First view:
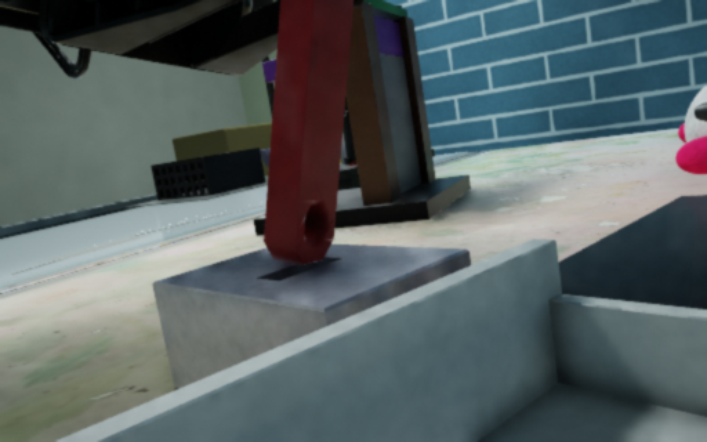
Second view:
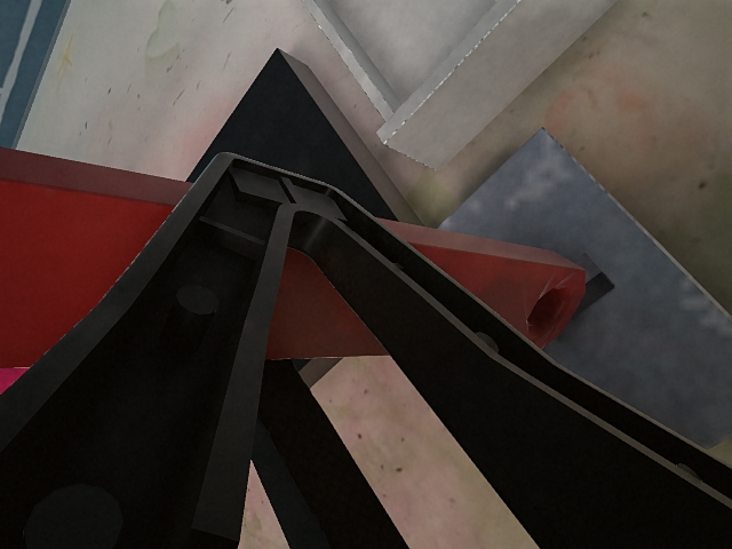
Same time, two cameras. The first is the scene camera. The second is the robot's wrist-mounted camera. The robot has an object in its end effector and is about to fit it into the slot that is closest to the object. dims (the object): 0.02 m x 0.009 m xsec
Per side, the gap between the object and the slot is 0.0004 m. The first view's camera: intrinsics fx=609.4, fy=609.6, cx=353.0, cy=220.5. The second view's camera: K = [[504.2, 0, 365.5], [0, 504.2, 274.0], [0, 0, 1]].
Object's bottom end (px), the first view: [298, 259]
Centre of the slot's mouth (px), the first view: [300, 268]
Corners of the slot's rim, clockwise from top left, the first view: [255, 278], [318, 256], [342, 258], [279, 280]
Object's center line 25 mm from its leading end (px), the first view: [306, 161]
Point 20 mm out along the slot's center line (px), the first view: [286, 190]
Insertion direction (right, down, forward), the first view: [0.16, 0.98, 0.15]
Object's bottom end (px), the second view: [558, 301]
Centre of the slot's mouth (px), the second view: [561, 299]
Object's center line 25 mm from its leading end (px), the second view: [487, 296]
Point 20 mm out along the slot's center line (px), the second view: [530, 294]
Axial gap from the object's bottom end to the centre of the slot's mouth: 2 mm
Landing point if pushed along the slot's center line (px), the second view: [561, 302]
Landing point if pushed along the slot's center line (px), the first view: [300, 267]
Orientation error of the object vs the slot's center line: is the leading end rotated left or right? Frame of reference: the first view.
Left
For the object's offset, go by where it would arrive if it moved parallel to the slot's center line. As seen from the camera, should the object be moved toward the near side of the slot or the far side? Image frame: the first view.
near
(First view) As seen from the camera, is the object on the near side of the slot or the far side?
far
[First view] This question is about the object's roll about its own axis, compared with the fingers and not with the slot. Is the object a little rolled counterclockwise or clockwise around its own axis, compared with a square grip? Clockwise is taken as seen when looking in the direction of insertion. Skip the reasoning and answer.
Counterclockwise
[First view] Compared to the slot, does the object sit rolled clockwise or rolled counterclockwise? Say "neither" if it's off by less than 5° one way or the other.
Counterclockwise
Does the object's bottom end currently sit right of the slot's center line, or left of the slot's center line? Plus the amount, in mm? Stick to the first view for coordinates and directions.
0 mm
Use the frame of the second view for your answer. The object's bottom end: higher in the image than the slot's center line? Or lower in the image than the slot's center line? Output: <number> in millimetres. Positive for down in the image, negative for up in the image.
1
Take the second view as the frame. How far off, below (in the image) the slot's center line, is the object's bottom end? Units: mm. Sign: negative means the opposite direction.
1
